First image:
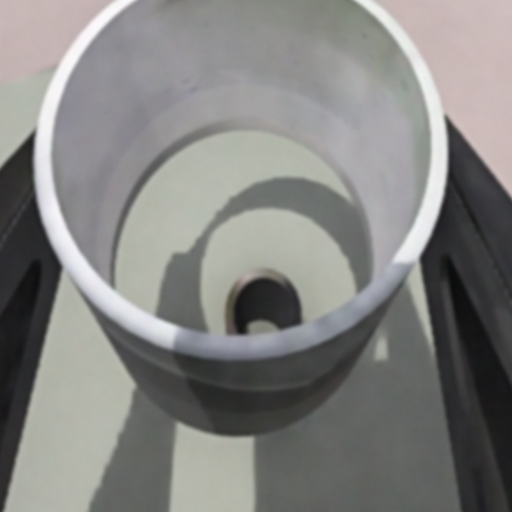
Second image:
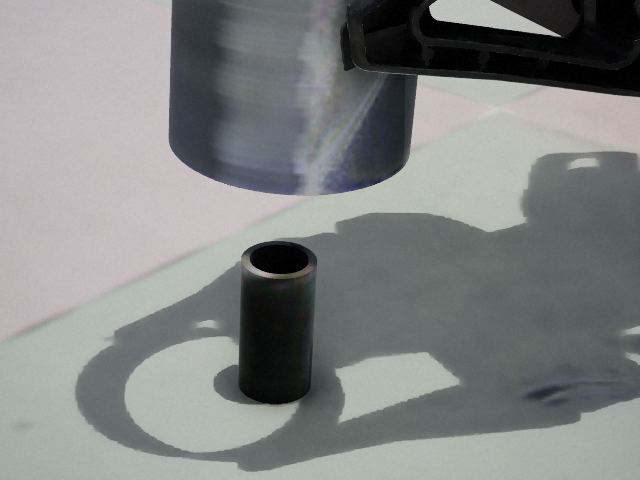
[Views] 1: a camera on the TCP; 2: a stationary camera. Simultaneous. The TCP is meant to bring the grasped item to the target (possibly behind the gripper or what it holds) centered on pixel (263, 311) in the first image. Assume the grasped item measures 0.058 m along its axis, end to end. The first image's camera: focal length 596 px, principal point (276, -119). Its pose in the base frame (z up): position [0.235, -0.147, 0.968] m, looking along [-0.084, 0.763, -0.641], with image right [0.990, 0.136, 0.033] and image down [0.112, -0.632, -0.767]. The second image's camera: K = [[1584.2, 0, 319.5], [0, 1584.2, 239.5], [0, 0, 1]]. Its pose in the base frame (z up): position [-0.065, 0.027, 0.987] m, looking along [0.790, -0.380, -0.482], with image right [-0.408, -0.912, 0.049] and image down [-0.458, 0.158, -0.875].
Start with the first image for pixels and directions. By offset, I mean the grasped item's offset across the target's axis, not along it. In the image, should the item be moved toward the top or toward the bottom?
Bottom
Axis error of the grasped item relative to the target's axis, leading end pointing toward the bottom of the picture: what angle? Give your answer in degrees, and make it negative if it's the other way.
-1
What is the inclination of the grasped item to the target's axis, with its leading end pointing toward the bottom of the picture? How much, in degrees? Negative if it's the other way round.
-1
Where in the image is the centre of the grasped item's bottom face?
(243, 253)
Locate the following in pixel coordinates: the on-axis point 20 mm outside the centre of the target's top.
(265, 282)
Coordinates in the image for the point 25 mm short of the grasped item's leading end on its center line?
(243, 203)
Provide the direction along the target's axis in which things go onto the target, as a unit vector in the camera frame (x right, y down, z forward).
[-0.03, 0.77, 0.64]
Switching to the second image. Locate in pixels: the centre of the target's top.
(279, 258)
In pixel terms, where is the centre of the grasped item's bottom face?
(289, 142)
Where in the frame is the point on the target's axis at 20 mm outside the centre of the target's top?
(282, 182)
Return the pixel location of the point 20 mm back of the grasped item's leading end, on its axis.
(294, 58)
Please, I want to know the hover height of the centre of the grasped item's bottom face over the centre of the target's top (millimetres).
32.5
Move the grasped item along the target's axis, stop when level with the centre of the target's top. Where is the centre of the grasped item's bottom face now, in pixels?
(284, 268)
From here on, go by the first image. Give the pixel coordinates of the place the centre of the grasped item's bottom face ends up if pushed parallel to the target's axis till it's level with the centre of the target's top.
(243, 304)
